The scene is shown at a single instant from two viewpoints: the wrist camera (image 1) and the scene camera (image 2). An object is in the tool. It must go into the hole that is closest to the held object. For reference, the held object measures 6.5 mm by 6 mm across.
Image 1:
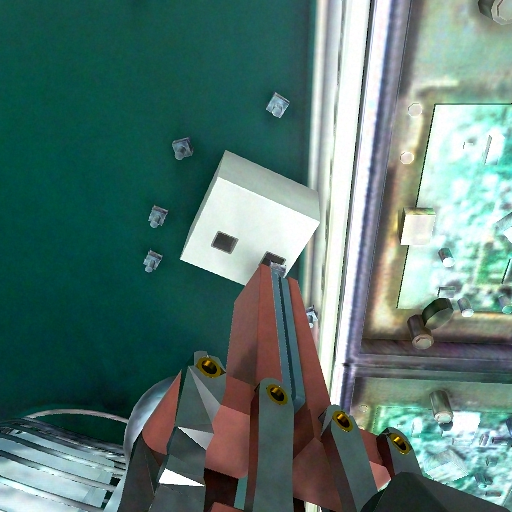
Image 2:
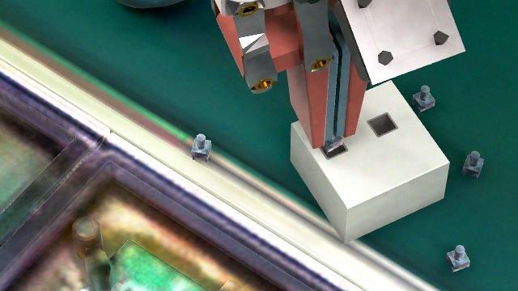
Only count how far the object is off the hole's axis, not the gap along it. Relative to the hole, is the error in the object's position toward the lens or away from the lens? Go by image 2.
Toward the lens
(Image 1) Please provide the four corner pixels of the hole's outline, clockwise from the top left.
[267, 252], [284, 259], [276, 272], [259, 265]
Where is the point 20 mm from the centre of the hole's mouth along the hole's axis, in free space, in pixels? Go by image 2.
[334, 114]
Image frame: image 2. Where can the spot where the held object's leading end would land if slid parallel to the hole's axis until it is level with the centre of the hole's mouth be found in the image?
[330, 150]
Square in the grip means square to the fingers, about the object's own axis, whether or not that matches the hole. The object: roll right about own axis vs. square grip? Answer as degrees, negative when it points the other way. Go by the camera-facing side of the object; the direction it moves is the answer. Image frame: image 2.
+11
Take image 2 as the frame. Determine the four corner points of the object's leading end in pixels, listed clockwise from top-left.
[318, 144], [334, 135], [342, 145], [327, 154]
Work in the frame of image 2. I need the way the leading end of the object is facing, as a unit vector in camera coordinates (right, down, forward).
[0.04, 0.59, 0.81]
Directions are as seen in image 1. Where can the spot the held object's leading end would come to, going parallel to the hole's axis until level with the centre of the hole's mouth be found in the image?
[276, 262]
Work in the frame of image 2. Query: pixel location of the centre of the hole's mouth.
[332, 147]
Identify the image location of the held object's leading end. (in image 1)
[275, 267]
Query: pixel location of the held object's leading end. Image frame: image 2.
[330, 145]
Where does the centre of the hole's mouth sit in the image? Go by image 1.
[272, 262]
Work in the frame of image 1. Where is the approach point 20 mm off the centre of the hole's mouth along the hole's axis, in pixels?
[269, 295]
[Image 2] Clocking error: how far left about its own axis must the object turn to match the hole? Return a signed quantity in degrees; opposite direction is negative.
+5
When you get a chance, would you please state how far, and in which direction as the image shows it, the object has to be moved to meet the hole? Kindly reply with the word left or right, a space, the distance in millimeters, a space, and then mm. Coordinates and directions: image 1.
left 2 mm
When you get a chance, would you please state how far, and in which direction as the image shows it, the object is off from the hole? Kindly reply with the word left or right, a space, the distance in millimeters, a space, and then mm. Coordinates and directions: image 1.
right 2 mm
